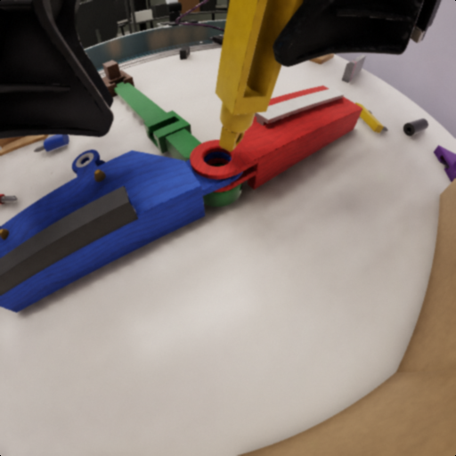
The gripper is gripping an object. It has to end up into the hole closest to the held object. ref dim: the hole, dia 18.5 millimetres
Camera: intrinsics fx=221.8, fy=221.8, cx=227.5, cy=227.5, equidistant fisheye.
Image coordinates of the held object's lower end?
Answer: (230, 144)

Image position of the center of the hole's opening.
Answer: (217, 155)

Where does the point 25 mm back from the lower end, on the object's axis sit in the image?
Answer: (237, 111)

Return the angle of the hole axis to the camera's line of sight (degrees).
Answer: 49 degrees

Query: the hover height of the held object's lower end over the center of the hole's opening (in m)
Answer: 0.010 m

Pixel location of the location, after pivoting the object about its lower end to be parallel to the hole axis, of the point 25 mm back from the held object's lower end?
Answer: (231, 109)

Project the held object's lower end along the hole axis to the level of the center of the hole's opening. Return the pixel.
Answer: (230, 157)

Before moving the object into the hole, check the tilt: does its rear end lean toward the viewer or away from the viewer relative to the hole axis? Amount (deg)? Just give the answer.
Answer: toward, 4 degrees

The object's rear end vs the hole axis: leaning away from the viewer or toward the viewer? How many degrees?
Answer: toward, 4 degrees

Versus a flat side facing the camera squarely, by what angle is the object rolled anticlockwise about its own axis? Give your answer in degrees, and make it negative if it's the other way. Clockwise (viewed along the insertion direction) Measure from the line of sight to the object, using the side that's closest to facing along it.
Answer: -19

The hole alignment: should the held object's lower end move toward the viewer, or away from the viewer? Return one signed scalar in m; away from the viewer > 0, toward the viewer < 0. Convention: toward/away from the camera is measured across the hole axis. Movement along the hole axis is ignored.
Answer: 0.001

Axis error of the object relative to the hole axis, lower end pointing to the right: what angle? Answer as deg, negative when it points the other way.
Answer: -7

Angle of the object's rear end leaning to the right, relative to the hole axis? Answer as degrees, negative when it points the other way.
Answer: 7
